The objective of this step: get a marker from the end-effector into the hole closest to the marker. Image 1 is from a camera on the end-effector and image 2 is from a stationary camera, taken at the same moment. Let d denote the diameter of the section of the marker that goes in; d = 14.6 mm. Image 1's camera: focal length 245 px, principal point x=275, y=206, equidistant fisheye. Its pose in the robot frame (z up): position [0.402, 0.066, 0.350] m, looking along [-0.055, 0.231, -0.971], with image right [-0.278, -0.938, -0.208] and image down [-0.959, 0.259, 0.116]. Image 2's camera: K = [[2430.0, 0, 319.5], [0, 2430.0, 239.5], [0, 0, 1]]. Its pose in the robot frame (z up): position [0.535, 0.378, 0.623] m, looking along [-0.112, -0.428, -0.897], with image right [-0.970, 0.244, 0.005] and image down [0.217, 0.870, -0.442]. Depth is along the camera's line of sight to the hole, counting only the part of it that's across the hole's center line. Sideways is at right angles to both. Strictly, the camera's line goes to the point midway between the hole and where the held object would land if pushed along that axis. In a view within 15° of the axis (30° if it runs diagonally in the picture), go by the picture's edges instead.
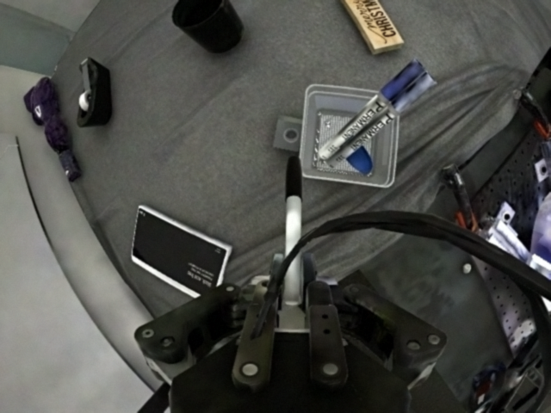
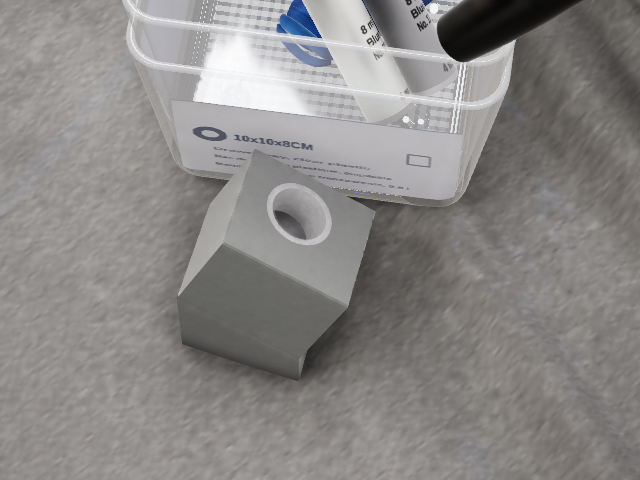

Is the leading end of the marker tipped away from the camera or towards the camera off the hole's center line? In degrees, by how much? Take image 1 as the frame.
Towards, 18°
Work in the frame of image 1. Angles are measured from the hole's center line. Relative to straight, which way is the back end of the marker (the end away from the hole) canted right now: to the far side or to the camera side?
Far side
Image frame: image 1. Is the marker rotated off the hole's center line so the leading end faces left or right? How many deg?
Right, 1°
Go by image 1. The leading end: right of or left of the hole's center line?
Right
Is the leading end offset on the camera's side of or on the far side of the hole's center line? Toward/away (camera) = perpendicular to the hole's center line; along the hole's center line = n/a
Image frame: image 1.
Far side
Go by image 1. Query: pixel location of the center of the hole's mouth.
x=291, y=135
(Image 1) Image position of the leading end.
x=294, y=160
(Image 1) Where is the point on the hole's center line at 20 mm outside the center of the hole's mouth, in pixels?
x=291, y=139
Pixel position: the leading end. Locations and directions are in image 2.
x=452, y=40
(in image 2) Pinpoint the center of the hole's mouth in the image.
x=299, y=213
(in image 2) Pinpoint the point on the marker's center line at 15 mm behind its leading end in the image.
x=497, y=13
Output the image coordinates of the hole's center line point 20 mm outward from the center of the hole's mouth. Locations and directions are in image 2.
x=332, y=175
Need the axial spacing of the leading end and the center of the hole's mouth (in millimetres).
81 mm
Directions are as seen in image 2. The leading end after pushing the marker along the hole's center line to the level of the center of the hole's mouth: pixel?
x=307, y=207
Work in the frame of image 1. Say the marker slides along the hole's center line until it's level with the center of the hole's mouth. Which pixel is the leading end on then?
x=293, y=137
